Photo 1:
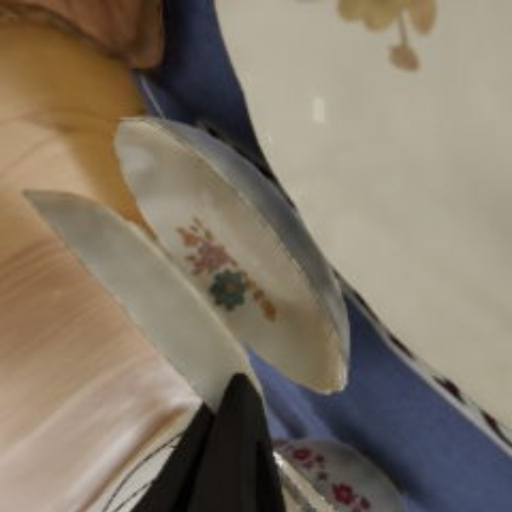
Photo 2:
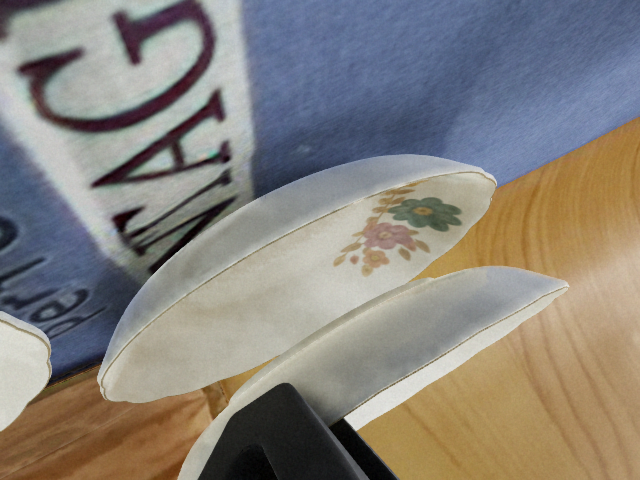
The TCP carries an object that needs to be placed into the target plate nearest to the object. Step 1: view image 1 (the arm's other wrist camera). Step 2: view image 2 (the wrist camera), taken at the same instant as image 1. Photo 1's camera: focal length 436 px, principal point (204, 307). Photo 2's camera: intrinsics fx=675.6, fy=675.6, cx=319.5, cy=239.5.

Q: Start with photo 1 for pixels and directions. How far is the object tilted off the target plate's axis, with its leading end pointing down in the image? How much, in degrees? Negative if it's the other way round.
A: -1

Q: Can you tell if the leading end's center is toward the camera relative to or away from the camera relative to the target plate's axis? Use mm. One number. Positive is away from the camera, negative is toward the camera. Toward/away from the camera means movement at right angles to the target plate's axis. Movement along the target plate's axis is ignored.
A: 1

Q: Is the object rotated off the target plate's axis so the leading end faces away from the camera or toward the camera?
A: Toward

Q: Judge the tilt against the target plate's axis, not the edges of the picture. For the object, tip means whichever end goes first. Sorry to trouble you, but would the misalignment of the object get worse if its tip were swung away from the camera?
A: No
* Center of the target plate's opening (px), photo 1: (218, 268)
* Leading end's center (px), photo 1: (187, 293)
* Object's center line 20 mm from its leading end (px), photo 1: (143, 331)
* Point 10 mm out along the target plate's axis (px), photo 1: (197, 286)
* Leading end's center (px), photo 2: (334, 344)
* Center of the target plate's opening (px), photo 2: (308, 298)
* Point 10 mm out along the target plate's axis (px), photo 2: (326, 330)
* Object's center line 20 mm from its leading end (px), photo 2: (375, 412)
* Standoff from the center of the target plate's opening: 14 mm
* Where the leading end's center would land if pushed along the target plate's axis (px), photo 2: (309, 298)
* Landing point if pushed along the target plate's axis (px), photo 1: (217, 268)
